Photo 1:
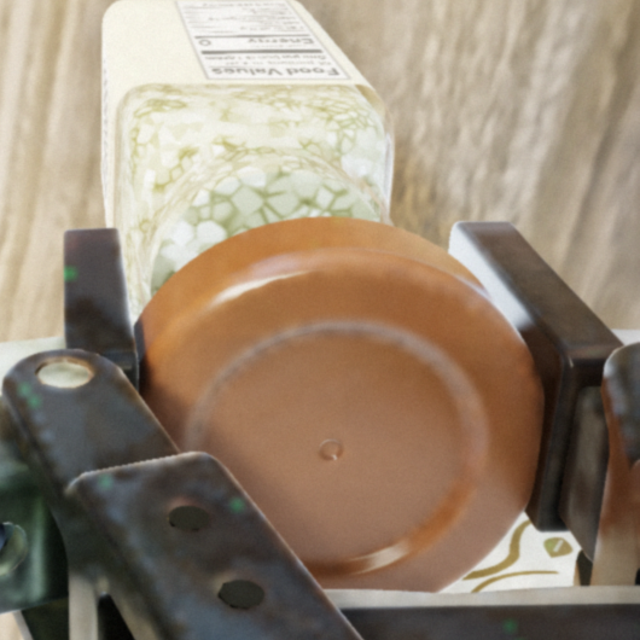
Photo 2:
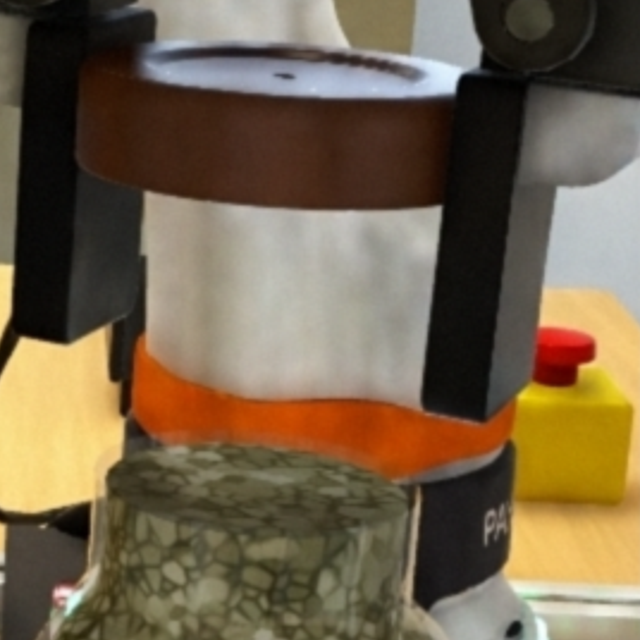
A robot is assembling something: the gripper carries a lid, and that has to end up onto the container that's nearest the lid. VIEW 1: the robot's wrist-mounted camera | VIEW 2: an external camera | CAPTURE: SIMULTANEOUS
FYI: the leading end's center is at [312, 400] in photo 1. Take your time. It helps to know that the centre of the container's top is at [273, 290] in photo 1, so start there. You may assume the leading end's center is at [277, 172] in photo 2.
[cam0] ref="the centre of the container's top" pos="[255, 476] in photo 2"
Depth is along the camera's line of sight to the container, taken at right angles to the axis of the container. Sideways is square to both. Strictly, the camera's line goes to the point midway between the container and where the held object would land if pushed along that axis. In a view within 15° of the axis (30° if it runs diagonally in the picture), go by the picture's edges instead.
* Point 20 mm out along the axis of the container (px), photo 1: [299, 356]

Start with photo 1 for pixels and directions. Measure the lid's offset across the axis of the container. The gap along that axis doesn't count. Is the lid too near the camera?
Yes

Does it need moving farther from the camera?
Yes.
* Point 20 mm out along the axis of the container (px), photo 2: [270, 305]
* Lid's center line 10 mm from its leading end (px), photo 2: [284, 82]
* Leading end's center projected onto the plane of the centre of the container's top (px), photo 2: [252, 470]
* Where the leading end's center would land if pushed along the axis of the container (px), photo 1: [266, 277]

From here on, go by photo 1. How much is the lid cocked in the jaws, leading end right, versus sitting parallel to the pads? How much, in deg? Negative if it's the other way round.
+1.4
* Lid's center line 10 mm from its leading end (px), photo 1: [329, 445]

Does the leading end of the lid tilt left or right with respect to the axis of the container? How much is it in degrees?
Right, 0.2°
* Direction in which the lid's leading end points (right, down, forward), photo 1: [0.03, -0.34, 0.94]

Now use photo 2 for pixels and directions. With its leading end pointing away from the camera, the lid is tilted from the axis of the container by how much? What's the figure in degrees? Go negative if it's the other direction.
-0.9
